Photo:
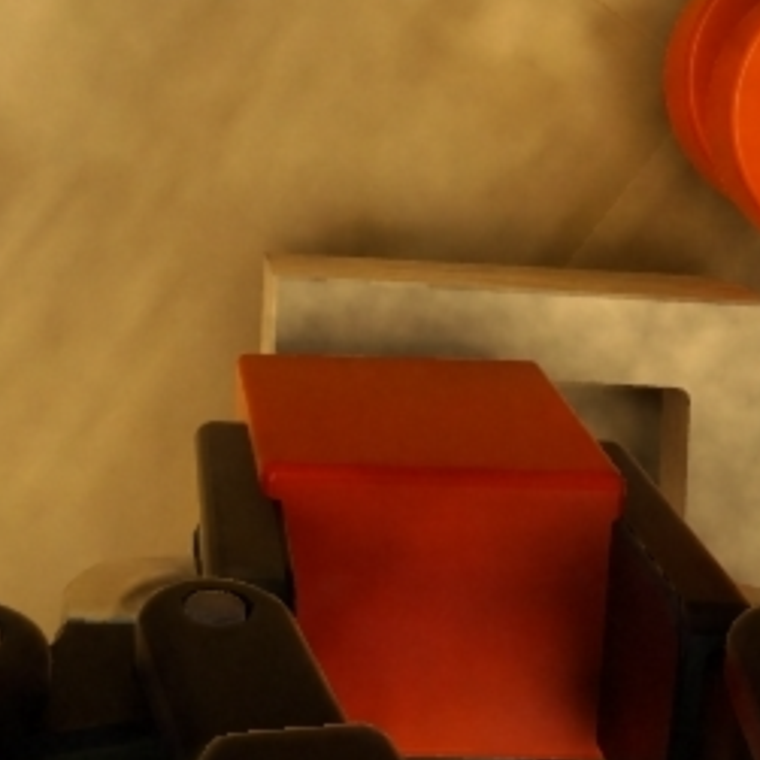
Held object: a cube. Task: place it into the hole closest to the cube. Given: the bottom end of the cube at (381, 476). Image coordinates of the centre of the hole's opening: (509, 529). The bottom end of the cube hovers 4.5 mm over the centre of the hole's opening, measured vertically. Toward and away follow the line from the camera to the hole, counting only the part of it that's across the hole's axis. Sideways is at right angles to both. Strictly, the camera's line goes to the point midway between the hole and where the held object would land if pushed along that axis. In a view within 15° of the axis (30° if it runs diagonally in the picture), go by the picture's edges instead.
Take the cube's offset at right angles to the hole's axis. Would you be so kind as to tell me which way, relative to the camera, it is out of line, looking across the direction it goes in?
Toward the camera
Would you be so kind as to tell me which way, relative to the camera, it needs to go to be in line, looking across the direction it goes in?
Away from the camera
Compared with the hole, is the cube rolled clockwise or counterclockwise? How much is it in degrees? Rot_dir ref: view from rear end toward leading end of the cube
counterclockwise, 1.2°
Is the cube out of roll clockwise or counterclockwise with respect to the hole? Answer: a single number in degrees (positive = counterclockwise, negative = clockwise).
1.2
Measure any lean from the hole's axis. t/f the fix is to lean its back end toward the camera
true
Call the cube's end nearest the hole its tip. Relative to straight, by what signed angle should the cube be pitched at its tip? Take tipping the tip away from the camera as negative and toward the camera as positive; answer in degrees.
-8.9°
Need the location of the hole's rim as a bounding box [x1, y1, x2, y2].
[330, 367, 690, 693]
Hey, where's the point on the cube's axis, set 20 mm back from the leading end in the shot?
(413, 557)
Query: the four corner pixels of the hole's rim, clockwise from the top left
(343, 367), (690, 388), (679, 693), (330, 668)
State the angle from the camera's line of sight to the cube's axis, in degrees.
24.1°
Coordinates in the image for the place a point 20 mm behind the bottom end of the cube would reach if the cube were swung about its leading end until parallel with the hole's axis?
(404, 526)
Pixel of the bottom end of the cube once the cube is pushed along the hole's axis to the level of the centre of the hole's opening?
(377, 467)
